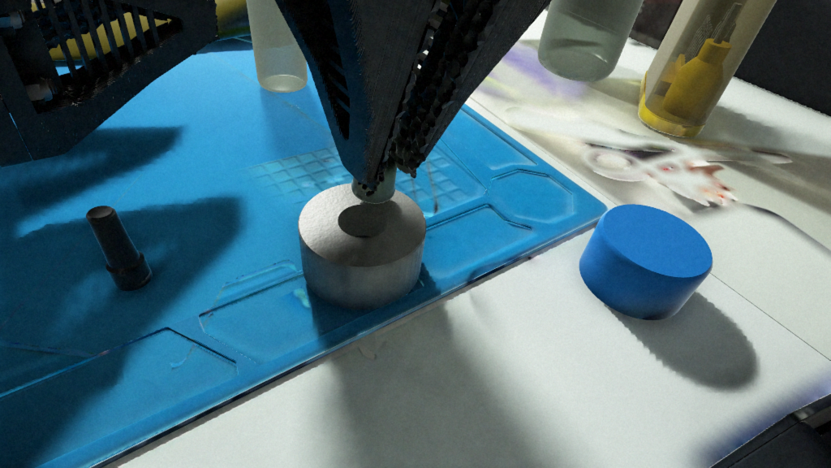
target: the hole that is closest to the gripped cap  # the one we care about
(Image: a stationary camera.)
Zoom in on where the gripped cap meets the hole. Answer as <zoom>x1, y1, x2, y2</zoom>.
<zoom>310, 130, 440, 260</zoom>
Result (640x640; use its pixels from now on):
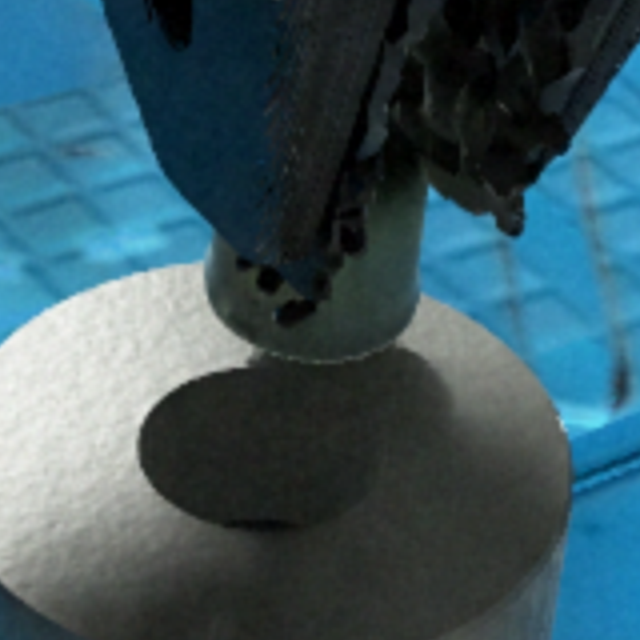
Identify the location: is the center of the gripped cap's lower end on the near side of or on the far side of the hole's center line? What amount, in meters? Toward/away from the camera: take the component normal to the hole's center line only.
0.0113 m to the far side
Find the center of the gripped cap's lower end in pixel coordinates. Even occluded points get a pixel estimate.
(312,288)
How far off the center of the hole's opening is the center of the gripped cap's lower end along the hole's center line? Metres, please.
0.0046 m
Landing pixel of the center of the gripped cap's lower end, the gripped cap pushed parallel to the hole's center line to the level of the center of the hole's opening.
(310,340)
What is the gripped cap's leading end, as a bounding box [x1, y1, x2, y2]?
[203, 218, 419, 363]
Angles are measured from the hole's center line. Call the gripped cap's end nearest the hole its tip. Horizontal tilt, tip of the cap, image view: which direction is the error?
Left
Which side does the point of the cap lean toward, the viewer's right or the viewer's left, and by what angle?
The viewer's left, 3°
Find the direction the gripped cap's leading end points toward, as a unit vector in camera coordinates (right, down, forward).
[-0.15, 0.67, 0.73]
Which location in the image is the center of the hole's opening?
(262,445)
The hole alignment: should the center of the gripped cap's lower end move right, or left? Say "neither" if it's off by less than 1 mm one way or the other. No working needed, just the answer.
Left
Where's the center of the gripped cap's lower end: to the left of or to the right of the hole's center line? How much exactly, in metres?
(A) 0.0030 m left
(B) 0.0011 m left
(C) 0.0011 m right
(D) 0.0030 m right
D
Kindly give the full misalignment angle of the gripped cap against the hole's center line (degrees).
5
